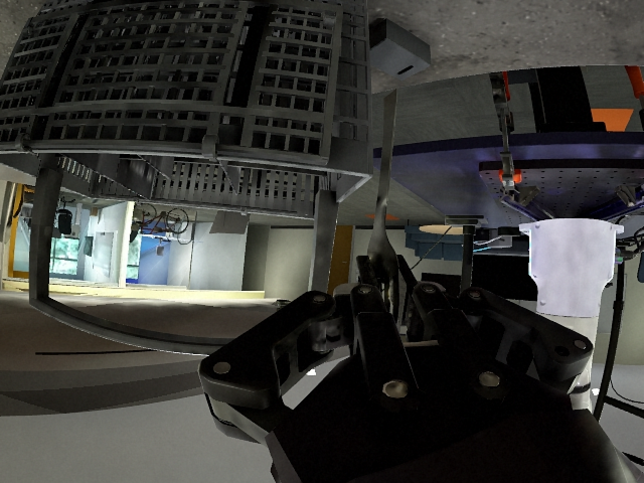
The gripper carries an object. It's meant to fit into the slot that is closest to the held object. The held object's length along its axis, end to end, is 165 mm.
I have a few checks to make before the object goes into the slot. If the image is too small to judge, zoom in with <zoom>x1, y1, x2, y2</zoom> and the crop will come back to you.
<zoom>330, 30, 470, 170</zoom>
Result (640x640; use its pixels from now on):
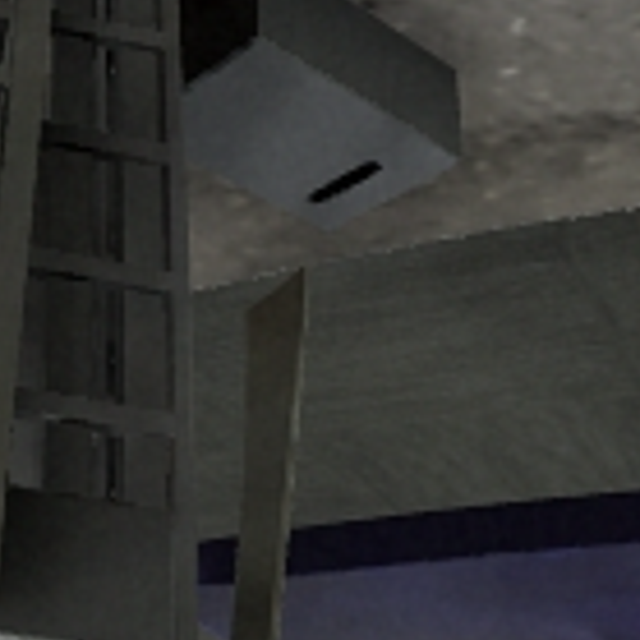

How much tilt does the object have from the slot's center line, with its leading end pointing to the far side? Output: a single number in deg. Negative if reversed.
18

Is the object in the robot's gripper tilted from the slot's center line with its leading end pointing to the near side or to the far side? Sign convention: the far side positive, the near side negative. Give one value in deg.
18

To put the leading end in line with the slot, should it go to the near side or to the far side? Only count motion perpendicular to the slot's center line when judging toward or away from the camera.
Near side

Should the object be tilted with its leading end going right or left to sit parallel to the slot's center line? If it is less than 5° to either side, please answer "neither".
neither

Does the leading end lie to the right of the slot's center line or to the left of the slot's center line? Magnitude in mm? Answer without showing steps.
Left, 10 mm

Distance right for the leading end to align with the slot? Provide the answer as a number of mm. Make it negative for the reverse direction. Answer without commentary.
10

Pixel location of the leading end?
(278, 289)

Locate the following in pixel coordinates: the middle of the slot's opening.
(343, 183)

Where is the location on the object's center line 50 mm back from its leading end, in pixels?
(274, 527)

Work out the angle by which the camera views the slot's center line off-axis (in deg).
54°

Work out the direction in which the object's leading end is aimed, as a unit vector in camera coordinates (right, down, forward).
[0.14, -0.92, 0.37]

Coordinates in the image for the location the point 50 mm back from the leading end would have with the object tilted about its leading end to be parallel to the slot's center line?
(270, 582)

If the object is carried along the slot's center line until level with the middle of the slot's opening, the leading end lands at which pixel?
(278, 233)

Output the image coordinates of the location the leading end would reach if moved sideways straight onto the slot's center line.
(344, 241)
